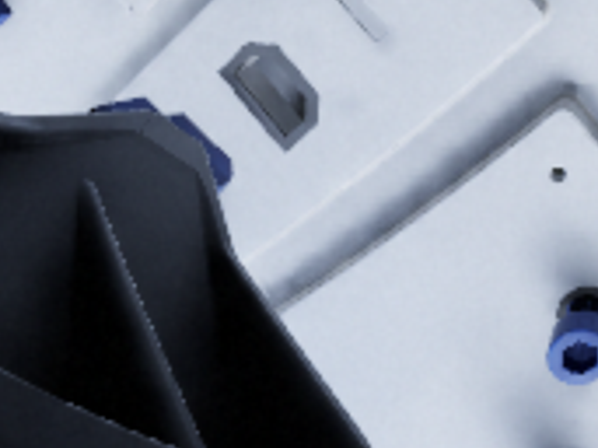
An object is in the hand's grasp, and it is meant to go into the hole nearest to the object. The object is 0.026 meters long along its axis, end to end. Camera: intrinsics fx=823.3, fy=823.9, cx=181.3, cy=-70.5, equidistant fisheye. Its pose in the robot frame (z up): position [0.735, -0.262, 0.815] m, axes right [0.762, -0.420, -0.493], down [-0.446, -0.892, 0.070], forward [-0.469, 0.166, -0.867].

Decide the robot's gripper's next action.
Swing the object's tail end 8° down in the image, pivoting on its leading end. Move the object 2.3 mm up in the image. Then slide it straight in.
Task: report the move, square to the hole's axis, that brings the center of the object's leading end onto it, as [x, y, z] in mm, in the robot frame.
[0.8, 2.1, 0.0]
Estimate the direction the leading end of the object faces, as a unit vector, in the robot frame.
[-0.08, -0.10, -0.99]
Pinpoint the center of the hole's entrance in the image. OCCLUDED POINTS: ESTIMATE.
x=272, y=91
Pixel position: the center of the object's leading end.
x=194, y=151
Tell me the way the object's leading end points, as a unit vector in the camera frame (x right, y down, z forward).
[0.47, 0.06, 0.88]
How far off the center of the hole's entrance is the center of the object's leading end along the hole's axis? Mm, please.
35.6 mm
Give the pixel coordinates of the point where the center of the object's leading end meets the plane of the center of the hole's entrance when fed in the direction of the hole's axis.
x=273, y=102
